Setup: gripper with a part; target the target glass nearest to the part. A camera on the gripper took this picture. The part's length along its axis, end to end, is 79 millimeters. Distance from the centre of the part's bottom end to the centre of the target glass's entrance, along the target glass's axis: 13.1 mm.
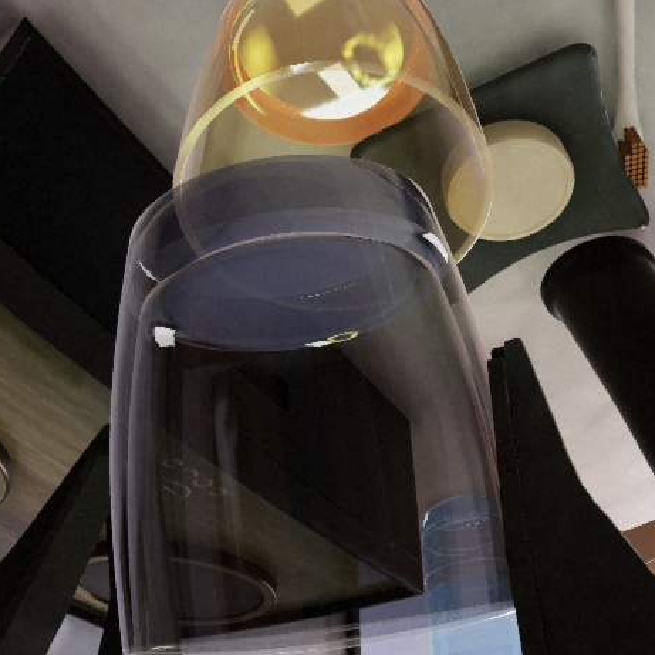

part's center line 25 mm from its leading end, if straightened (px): (278, 331)

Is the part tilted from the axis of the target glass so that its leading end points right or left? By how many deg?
7° left

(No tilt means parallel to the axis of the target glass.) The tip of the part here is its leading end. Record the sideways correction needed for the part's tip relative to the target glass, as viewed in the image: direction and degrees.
Right, 7°
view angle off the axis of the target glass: 40°

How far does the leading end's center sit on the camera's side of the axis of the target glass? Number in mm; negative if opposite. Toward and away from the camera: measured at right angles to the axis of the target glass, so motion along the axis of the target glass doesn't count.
+2
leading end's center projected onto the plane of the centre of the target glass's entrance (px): (283, 196)
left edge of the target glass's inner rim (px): (181, 205)
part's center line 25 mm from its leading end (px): (296, 351)

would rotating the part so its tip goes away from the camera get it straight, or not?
yes

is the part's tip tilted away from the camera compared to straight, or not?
no
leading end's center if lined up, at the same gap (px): (336, 245)
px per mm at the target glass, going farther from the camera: 3.5
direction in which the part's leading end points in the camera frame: [-0.11, -0.84, 0.52]
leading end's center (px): (281, 237)
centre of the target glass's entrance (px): (334, 204)
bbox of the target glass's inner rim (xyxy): [181, 72, 485, 306]
